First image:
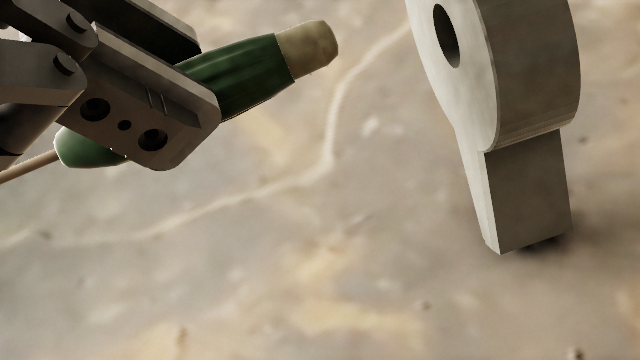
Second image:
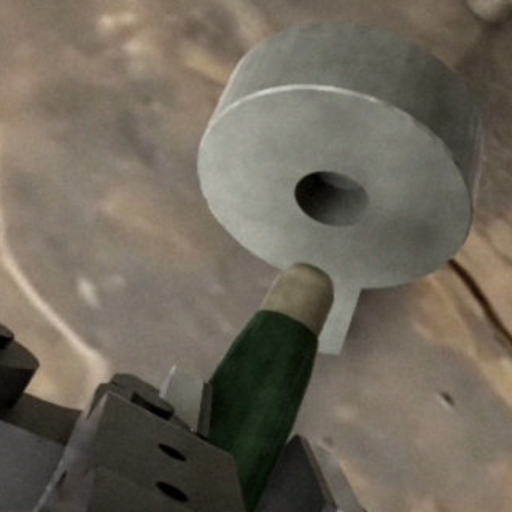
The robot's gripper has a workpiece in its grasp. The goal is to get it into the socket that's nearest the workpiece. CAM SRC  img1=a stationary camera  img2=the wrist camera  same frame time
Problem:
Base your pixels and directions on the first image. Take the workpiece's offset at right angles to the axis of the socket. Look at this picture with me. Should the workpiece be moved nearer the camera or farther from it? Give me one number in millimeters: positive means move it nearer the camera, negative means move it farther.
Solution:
-4.8 mm
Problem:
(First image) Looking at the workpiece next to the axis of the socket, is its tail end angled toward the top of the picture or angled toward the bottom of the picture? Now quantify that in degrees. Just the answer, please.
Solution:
5° down
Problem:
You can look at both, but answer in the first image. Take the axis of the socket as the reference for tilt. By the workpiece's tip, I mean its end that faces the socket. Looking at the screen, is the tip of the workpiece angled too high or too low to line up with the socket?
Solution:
Too high
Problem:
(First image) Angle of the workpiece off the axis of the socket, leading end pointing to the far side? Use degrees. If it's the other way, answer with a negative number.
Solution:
-12
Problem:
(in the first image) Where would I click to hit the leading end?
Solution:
(335, 35)
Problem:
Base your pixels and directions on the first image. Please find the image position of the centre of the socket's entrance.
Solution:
(446, 36)
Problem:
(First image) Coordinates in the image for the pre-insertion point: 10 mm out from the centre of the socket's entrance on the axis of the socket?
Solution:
(406, 48)
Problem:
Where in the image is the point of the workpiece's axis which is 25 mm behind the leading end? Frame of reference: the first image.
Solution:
(234, 78)
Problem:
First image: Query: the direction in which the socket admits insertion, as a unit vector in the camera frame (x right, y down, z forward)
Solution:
[0.93, -0.31, 0.18]
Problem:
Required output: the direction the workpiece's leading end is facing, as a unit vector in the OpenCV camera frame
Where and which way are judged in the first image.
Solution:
[0.92, -0.39, -0.03]
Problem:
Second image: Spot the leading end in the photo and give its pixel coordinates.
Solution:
(313, 272)
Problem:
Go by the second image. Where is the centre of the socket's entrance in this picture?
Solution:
(332, 200)
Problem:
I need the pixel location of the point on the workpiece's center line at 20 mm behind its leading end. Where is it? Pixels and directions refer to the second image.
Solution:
(267, 367)
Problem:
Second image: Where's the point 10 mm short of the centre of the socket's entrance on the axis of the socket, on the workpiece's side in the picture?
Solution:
(321, 235)
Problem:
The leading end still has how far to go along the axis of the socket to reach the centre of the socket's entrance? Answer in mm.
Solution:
26.4 mm
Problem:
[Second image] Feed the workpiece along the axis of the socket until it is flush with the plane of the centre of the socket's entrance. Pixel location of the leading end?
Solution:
(345, 171)
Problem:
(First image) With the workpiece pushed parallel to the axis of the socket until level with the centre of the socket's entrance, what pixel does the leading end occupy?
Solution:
(441, 2)
